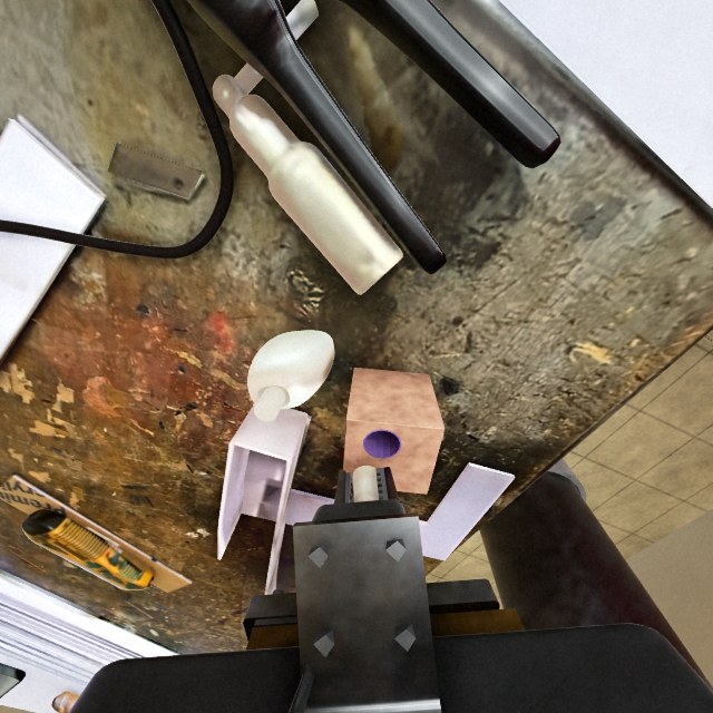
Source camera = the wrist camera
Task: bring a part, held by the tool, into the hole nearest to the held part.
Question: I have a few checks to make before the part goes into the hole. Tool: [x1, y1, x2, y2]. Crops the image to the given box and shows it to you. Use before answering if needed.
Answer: [320, 420, 440, 540]
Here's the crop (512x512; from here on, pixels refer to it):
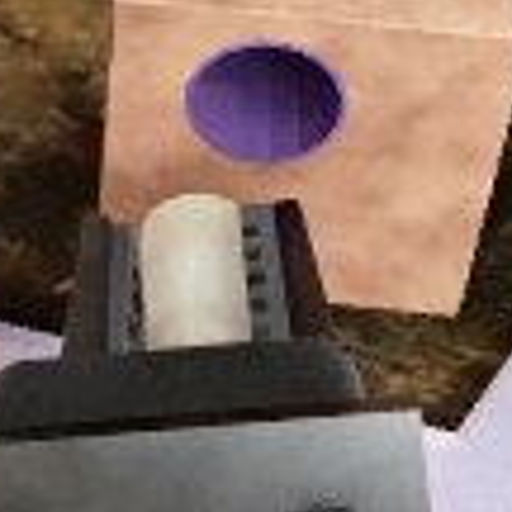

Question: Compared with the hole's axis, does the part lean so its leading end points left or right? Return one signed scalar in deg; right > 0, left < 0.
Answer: -4

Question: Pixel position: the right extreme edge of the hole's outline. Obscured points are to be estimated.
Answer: (341,107)

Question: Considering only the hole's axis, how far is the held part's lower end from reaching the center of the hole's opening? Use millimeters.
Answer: 11.4 mm

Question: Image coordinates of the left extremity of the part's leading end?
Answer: (139,236)

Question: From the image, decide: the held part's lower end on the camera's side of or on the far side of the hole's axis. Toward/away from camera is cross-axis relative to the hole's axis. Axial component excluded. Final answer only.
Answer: Far side

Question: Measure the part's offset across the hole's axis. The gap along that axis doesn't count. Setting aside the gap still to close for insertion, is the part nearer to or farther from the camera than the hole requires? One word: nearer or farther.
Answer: farther

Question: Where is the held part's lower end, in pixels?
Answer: (197,236)

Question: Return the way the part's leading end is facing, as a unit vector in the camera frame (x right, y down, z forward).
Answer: [0.00, -0.42, 0.91]

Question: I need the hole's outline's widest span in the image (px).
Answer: 150

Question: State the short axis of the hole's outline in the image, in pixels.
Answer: 112

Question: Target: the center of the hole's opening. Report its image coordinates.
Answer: (265,104)

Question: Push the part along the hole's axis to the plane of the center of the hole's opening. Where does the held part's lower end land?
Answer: (200,166)

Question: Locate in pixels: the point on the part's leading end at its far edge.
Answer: (197,278)

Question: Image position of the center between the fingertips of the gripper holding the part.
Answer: (200,292)

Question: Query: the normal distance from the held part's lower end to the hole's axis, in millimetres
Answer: 14.0
